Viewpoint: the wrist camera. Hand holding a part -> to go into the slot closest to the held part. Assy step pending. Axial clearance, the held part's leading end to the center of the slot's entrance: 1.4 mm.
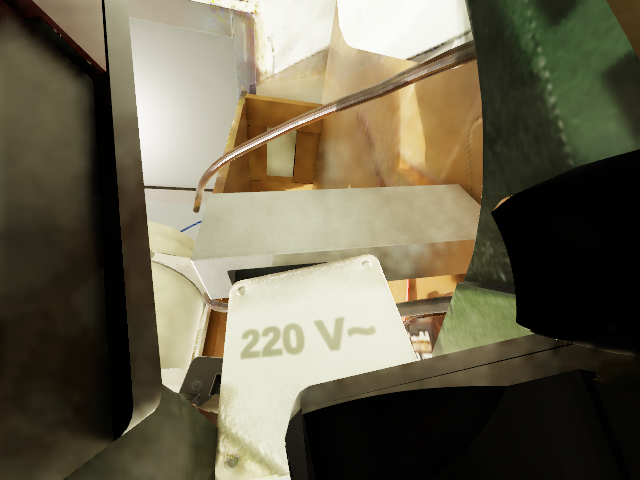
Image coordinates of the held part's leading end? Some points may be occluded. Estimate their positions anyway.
(305, 274)
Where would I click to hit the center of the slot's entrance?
(305, 273)
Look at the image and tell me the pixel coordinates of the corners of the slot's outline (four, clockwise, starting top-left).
(226, 270), (378, 257), (371, 276), (233, 289)
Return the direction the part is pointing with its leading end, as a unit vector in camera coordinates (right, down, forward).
[-0.16, -0.75, 0.64]
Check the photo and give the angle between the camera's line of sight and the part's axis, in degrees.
58
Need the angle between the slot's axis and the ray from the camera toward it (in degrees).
54
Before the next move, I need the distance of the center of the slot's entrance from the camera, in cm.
13.7 cm
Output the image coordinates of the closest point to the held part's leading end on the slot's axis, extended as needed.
(306, 275)
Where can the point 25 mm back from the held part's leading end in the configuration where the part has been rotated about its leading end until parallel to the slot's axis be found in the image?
(310, 315)
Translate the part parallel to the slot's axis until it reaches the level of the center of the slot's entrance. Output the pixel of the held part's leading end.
(304, 272)
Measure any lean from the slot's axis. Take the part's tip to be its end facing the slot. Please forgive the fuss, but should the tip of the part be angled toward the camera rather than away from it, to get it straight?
No
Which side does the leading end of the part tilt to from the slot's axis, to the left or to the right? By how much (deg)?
0°
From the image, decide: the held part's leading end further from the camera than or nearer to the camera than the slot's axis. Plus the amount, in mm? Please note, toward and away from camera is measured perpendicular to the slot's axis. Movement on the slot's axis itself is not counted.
1.6 mm nearer
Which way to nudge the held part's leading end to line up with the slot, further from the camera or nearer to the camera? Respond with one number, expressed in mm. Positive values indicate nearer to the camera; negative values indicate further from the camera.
-1.6
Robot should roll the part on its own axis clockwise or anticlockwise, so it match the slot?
clockwise
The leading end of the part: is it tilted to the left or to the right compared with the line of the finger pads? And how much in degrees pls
1° right
